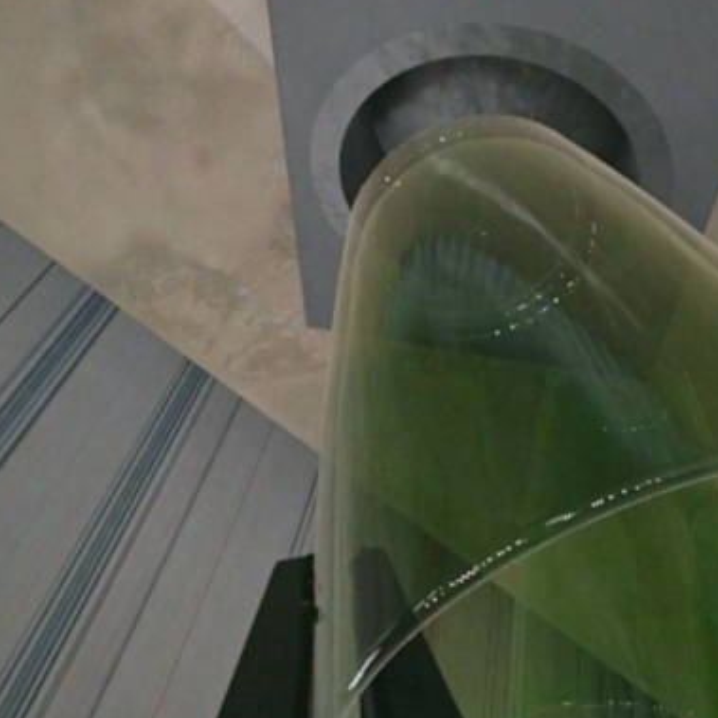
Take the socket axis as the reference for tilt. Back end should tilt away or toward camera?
away
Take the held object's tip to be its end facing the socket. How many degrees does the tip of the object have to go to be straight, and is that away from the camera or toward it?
9°, toward the camera
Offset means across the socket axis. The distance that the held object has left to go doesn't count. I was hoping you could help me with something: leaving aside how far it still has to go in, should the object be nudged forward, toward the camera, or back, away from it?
forward
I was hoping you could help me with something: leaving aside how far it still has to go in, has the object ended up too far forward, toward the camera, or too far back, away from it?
back
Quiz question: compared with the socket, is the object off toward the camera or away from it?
Away from it
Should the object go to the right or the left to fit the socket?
It should go to the right.
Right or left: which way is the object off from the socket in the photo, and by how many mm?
Left, 1.0 mm
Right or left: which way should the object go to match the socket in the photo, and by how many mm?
Right, 1.0 mm
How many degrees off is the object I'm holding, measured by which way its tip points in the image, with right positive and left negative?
-20°
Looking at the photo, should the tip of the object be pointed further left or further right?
It should be pointed further right.
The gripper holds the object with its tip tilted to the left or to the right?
The tip is tilted to the left.
